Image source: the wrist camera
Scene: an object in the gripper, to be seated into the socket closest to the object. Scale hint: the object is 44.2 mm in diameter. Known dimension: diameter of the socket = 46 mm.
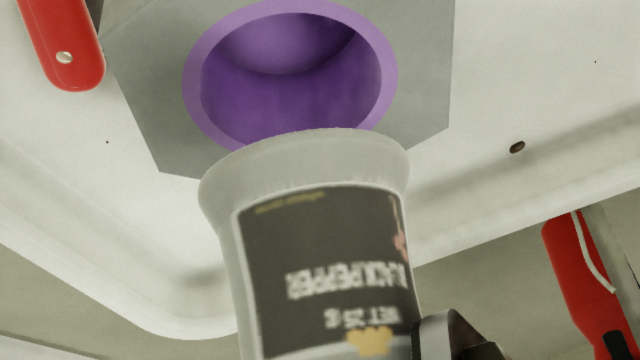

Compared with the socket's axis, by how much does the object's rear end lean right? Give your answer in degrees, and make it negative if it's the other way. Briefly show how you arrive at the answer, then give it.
Leading end at (303, 178)
30 mm back along its center line: (329, 319)
If it were straight, that would be at (318, 305)
The difference has a component of 9.7 px right
At about 5.38 px/mm, that's 9.7 / 5.38 = 1.8 mm
Its rear end leans asin(1.8 / 30) = 3° that way, so its leading end points left
Answer: 3
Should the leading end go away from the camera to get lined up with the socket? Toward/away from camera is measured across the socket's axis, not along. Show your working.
Leading end at (303, 178), socket at (291, 89)
Gap along the axis ≈ 35.5 mm
Pushed straight in, it lands at (290, 68)
Its miss has a component of 21.2 px towards the camera
Scale that way ≈ 3.07 px/mm
Offset = 21.2 / 3.07 = 6.9 mm
Answer: Yes
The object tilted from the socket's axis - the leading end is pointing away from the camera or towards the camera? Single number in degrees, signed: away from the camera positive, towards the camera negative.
-16
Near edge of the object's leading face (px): (300, 128)
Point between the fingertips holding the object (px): (343, 356)
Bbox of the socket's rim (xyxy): [198, 12, 381, 151]
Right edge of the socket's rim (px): (381, 79)
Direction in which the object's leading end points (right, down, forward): [-0.17, -0.90, 0.40]
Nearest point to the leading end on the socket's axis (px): (303, 199)
